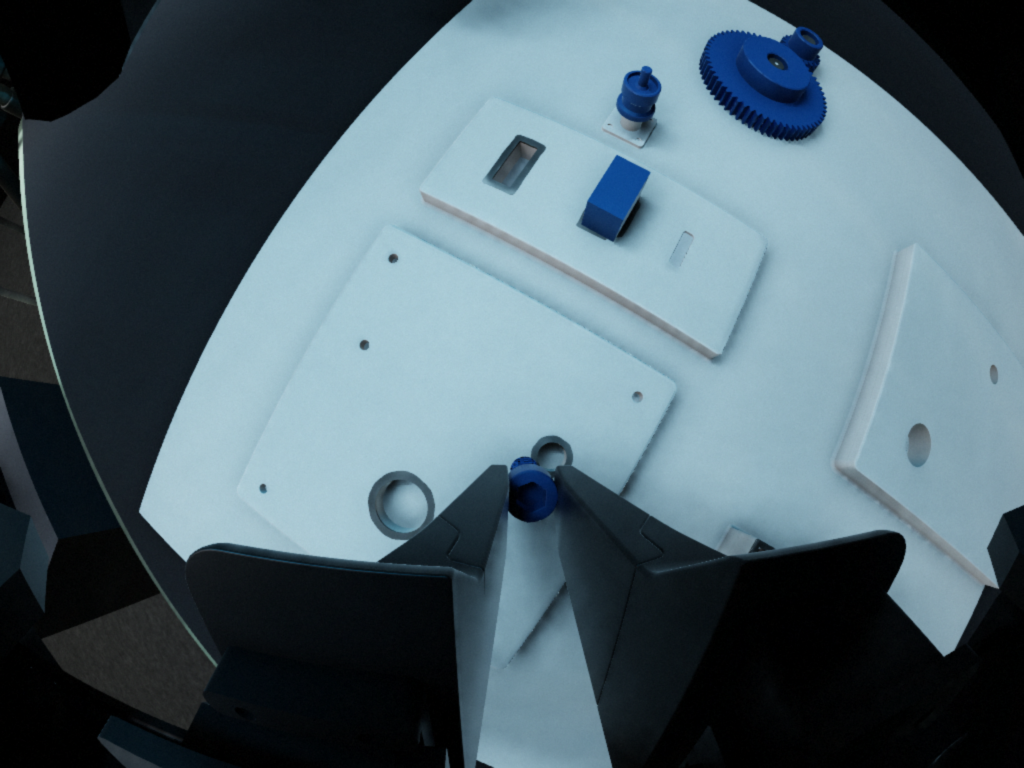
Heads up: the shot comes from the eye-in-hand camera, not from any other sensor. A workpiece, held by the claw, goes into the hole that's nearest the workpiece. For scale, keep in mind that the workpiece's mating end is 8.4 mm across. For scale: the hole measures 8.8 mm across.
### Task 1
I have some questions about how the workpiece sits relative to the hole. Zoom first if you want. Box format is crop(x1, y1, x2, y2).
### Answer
crop(470, 400, 610, 540)
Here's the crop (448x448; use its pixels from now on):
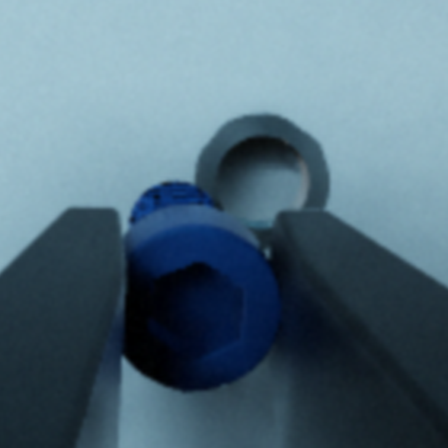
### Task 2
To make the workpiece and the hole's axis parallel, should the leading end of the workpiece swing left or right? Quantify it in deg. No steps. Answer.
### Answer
right, 4°
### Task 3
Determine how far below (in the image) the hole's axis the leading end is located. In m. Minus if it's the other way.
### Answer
+0.0036
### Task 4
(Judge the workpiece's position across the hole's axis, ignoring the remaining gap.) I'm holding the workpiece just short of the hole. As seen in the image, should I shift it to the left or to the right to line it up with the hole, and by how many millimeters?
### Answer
To the right, 8.3 mm
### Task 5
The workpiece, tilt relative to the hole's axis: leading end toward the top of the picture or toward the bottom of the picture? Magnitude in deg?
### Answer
up, 7°
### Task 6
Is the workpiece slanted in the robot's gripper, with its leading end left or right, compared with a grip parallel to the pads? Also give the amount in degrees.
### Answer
right, 1°
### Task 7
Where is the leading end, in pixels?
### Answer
(173, 223)
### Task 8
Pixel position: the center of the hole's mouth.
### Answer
(262, 182)
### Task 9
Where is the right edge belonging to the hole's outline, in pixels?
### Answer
(309, 182)
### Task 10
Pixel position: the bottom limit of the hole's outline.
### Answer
(262, 229)
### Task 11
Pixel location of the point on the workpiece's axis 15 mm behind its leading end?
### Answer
(185, 261)
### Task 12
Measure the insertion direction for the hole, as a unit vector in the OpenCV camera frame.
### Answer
[0.04, 0.10, 0.99]
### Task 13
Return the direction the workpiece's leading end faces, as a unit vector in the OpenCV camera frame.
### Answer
[-0.03, -0.02, 1.00]
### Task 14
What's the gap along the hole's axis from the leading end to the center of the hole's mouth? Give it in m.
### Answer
Hard to tell when looking along the axis: about 0.0000 to 0.0080 m. A look from the side would help.
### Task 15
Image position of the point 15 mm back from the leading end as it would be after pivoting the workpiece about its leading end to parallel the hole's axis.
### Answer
(172, 240)
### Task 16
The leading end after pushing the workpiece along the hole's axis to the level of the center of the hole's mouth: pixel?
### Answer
(174, 220)
